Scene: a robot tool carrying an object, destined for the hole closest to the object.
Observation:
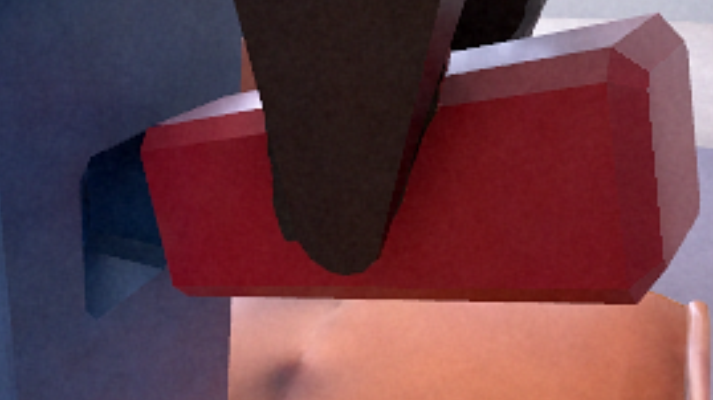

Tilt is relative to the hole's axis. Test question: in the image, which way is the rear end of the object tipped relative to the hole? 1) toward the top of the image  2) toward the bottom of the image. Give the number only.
1
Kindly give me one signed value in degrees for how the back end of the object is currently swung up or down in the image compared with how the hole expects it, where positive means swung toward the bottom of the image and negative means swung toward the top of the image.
-12°
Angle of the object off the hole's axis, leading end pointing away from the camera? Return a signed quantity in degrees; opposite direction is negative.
12
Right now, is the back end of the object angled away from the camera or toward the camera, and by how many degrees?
Toward the camera, 12 degrees
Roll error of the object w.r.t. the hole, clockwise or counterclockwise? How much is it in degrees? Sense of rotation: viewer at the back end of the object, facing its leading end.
clockwise, 1°
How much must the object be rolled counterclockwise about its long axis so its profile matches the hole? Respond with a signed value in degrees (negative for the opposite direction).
1
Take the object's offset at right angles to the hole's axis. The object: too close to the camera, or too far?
Too far
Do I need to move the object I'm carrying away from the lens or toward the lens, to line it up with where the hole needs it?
I need to move it toward the lens.
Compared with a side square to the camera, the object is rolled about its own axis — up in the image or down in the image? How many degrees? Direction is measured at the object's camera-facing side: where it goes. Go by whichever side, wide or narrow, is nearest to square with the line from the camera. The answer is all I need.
down, 14°
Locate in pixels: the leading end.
(207,193)
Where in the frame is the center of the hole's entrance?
(130,219)
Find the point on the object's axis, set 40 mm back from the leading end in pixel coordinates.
(586,158)
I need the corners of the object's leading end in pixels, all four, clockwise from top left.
(135,132), (235,92), (267,244), (177,303)
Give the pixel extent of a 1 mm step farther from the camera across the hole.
3.9
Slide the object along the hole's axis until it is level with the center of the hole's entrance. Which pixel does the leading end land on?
(148,182)
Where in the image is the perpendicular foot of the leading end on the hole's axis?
(190,231)
